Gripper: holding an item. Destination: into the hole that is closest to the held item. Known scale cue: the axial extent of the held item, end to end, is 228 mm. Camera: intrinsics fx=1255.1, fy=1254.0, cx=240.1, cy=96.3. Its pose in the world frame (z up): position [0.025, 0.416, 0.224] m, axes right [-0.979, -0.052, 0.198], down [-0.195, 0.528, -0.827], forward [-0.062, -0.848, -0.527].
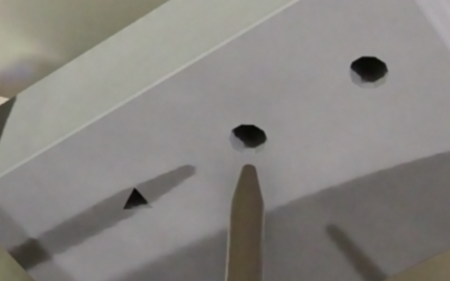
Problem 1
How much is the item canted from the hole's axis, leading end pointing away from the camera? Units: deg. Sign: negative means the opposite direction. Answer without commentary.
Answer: -3

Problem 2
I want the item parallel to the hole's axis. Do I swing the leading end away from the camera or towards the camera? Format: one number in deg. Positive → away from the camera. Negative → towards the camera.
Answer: 3

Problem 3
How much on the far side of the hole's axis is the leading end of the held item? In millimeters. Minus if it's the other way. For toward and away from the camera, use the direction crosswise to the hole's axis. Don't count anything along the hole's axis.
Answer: -0.2

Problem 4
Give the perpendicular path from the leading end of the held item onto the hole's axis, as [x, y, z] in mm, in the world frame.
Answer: [0.5, 0.0, -0.2]

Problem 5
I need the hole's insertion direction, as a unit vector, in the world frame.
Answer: [0.00, -1.00, 0.00]

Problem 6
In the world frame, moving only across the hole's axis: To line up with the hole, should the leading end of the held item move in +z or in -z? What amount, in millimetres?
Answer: -z, 0.2 mm

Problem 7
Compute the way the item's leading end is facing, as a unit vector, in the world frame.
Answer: [0.03, -1.00, 0.05]

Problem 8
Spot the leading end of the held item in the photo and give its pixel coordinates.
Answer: (248, 169)

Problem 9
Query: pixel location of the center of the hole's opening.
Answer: (248, 139)

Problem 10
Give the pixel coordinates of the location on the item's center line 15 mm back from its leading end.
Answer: (246, 231)

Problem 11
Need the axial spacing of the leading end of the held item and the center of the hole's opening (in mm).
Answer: 9.0 mm

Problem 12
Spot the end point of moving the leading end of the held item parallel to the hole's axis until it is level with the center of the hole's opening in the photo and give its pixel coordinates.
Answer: (251, 139)
